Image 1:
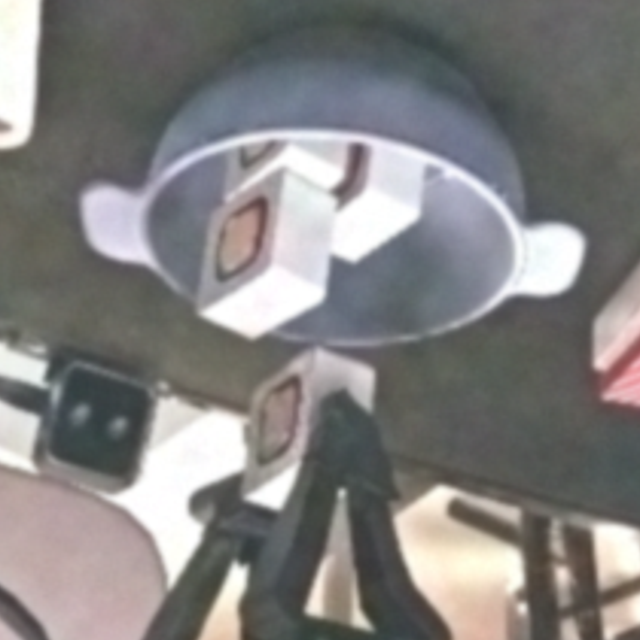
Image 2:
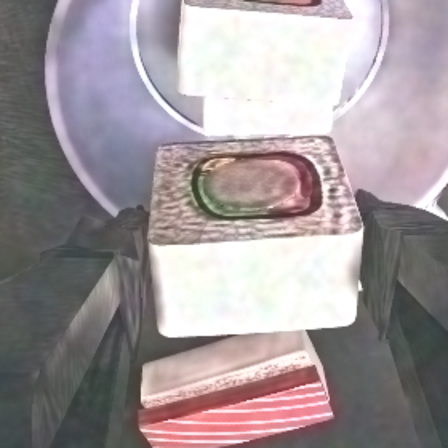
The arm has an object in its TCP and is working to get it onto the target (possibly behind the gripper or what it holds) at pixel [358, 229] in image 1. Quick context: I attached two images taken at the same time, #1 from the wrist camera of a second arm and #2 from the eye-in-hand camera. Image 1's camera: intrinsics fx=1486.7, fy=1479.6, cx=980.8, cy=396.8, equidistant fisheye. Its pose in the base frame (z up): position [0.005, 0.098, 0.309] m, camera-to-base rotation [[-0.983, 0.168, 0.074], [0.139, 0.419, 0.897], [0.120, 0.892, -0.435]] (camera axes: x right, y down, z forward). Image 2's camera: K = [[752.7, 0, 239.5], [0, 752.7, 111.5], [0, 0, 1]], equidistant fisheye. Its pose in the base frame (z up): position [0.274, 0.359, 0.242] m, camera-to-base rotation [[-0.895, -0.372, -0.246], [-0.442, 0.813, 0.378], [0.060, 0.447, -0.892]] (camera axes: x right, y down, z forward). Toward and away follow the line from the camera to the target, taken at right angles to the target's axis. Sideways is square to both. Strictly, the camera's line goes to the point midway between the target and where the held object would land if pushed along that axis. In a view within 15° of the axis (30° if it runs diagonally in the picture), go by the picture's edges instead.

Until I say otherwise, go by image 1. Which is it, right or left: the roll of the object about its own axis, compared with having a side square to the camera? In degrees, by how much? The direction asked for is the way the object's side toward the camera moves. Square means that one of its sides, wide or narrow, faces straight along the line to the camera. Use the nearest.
28.8° right
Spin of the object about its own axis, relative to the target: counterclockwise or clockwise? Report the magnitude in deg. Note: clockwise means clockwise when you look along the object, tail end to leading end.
1.4° counterclockwise
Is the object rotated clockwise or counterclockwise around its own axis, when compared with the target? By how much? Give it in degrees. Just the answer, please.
1.4° counterclockwise
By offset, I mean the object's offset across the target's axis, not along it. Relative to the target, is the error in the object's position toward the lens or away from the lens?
Away from the lens
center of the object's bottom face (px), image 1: (313, 375)
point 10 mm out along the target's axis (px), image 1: (355, 256)
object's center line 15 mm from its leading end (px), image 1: (309, 421)
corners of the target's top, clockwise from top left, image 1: (298, 240), (363, 191), (419, 218), (352, 264)
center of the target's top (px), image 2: (270, 101)
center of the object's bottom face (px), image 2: (246, 180)
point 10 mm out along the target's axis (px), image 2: (273, 118)
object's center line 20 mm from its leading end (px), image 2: (253, 233)
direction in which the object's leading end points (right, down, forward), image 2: [-0.06, -0.44, 0.90]
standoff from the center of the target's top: 48.6 mm
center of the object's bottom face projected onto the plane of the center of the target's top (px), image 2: (234, 87)
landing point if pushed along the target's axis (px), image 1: (328, 237)
